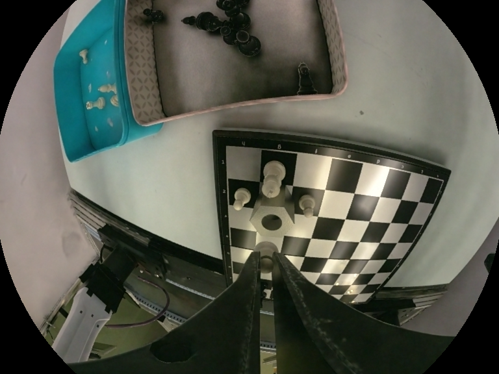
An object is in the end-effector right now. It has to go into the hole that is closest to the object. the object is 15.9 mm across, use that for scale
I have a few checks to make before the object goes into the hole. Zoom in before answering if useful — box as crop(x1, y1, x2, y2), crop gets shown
crop(200, 180, 330, 310)
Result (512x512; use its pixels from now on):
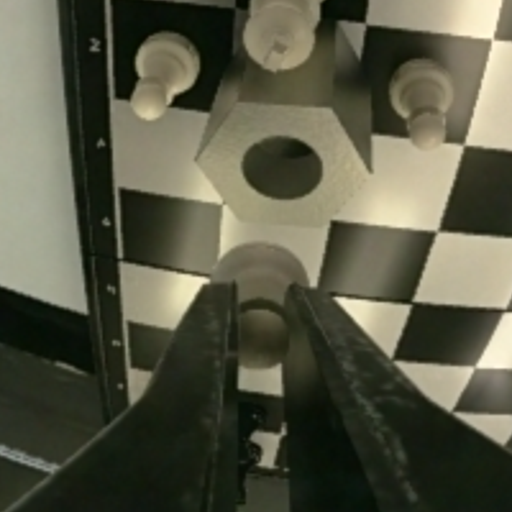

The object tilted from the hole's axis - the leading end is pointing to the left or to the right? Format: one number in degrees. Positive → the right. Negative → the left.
-4

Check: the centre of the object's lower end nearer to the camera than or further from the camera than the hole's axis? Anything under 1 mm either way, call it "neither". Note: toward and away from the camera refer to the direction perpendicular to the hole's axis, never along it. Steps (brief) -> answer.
Leading end at (259, 286), hole at (282, 169)
Gap along the axis ≈ 36.6 mm
Pushed straight in, it lands at (283, 150)
Its miss has a component of 18.6 px nearer to the camera
Scale that way ≈ 3.88 px/mm
Offset = 18.6 / 3.88 = 4.8 mm
Answer: nearer

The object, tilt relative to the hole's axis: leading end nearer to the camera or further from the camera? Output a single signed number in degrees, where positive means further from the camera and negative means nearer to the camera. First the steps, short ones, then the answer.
If it were straight, the object would be seen about 49° from end-on
It's seen about 21° from end-on
Its tail end leans 49 - 21 = 28° nearer to the camera, so its leading end points further from the camera
Answer: +28

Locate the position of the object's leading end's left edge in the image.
(209, 278)

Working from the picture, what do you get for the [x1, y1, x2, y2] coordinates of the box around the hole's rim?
[241, 135, 323, 200]

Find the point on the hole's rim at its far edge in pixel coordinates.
(277, 199)

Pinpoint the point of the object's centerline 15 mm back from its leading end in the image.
(258, 324)

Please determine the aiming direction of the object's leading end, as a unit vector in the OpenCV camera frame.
[0.09, 0.00, 1.00]

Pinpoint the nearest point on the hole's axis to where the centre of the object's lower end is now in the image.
(258, 305)
